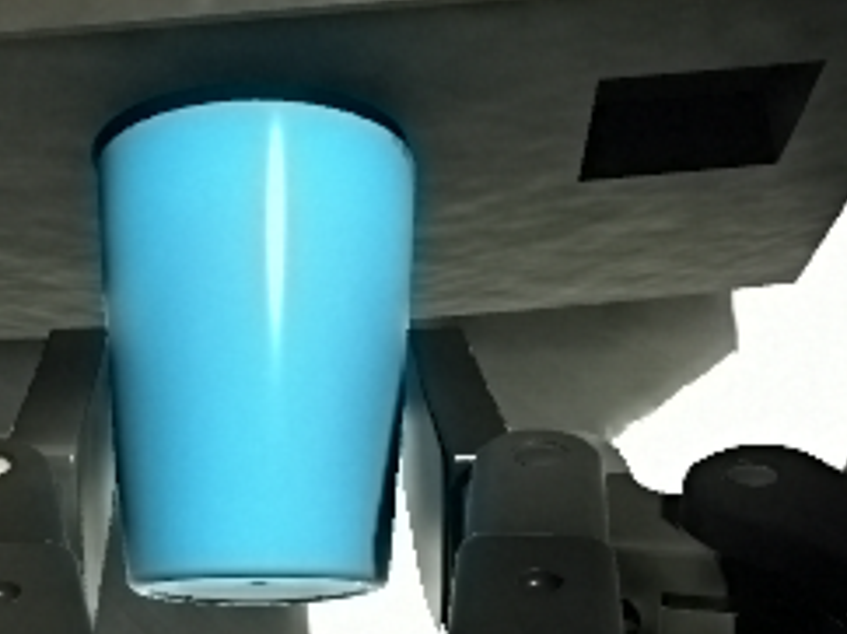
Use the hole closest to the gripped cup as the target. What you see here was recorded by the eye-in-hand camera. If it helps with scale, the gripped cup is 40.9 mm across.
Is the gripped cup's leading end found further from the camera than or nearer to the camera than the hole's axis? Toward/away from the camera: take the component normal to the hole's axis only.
nearer
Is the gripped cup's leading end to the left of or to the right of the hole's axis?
right
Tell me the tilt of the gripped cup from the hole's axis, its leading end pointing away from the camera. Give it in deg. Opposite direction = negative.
-1
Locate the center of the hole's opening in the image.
(250, 160)
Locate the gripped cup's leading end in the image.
(255, 172)
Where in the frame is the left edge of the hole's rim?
(92, 162)
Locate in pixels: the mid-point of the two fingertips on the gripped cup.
(257, 406)
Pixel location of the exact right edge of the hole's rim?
(408, 157)
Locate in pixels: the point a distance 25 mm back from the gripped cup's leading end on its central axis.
(257, 358)
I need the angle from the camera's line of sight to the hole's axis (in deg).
64°
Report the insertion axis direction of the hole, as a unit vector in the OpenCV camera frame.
[-0.02, -0.85, 0.52]
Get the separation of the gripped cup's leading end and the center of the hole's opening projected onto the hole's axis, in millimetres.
2.9 mm
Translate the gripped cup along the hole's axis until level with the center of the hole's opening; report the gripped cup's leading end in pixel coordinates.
(255, 152)
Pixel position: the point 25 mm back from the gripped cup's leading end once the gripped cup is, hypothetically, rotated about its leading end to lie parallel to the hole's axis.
(259, 357)
